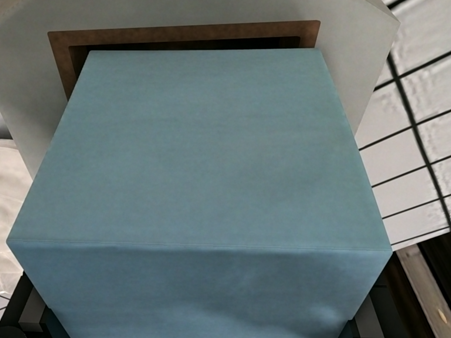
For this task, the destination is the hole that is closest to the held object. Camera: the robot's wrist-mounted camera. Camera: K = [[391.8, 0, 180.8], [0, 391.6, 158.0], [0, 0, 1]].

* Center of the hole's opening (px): [186, 126]
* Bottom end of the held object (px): [202, 133]
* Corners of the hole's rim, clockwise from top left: [67, 45], [300, 35], [269, 183], [106, 190]
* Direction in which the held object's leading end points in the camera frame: [0.07, -0.71, 0.71]
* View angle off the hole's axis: 42°
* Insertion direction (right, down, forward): [-0.03, -0.73, 0.68]
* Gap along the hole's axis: 5.7 mm
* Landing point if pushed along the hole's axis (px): [201, 123]

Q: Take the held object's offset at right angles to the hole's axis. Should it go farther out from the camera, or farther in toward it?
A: Farther out from the camera, 0.8 mm.

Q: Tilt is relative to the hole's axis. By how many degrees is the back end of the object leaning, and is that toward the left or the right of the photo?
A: 5°, toward the left.

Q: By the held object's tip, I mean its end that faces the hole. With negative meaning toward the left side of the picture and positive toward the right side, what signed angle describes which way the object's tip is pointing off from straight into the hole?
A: +5°

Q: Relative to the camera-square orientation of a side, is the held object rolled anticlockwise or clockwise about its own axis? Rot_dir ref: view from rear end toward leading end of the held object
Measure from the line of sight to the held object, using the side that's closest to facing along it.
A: Anticlockwise

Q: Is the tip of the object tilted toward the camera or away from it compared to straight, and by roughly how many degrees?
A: Away from the camera, 2°
